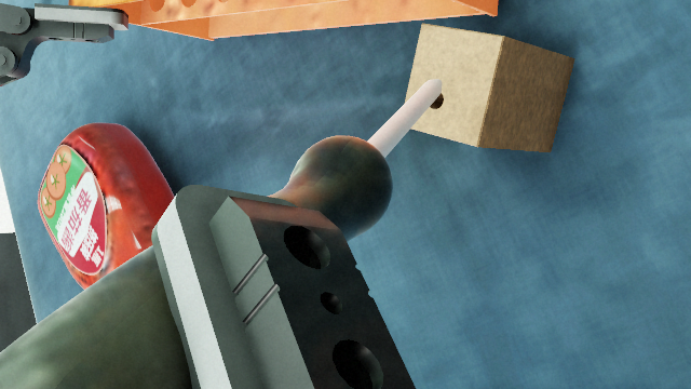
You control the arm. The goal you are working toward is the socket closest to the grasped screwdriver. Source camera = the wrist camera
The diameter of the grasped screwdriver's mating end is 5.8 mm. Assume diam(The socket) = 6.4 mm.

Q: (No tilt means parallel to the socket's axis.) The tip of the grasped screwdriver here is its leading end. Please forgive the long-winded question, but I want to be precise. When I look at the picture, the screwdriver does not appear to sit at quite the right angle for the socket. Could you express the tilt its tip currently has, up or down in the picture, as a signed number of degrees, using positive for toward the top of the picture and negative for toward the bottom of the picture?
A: +17°
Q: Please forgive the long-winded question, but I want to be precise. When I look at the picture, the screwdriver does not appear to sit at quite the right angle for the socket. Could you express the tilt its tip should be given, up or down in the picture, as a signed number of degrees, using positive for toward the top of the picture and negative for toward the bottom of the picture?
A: -17°
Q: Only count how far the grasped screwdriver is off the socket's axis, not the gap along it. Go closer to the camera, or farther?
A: Farther.
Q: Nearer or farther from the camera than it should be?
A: nearer
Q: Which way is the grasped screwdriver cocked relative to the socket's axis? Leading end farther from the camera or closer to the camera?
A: Farther
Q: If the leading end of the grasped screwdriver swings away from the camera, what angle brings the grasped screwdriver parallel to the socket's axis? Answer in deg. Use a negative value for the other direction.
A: -23
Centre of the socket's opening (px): (435, 99)
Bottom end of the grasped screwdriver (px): (438, 82)
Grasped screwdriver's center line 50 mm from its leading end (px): (392, 132)
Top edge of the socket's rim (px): (437, 90)
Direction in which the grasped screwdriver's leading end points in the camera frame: [0.34, -0.38, 0.86]
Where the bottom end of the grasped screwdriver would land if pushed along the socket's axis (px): (460, 87)
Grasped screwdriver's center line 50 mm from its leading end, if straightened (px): (333, 62)
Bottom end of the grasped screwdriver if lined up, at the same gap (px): (412, 96)
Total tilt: 28 degrees
